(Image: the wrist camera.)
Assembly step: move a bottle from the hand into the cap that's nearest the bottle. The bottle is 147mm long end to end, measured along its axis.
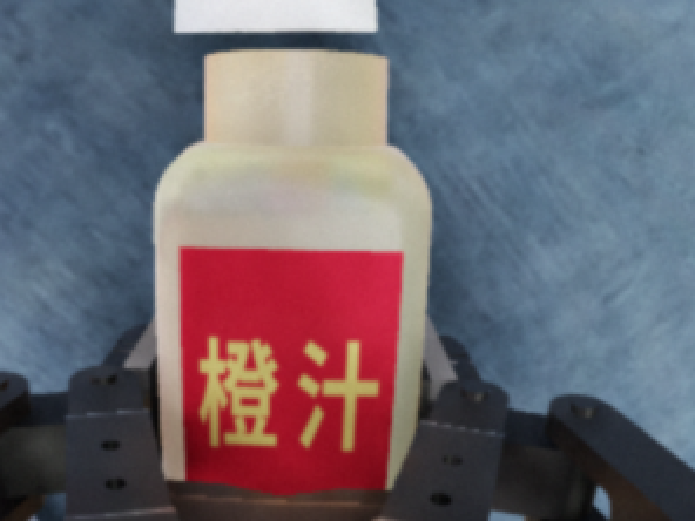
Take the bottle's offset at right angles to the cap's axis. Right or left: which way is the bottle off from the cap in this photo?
It's off to the right.

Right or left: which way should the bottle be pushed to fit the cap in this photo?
It should be pushed to the left.

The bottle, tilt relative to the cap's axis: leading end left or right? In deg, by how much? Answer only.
1° right

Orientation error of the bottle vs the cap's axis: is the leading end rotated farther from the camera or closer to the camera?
Farther

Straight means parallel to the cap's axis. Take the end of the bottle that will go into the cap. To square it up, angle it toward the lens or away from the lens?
Toward the lens

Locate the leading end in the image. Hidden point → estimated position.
(296, 58)

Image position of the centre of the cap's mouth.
(275, 30)

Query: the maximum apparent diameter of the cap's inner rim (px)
180

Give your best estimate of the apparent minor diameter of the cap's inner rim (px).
3

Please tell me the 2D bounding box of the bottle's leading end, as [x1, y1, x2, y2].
[205, 49, 388, 65]

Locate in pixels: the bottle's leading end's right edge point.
(387, 60)

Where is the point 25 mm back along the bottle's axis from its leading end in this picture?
(294, 187)

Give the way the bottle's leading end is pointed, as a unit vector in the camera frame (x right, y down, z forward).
[0.01, -0.98, -0.18]

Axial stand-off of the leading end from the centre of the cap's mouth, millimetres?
5 mm

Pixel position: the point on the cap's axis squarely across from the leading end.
(276, 57)

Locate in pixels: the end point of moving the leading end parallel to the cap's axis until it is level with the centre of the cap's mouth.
(296, 30)
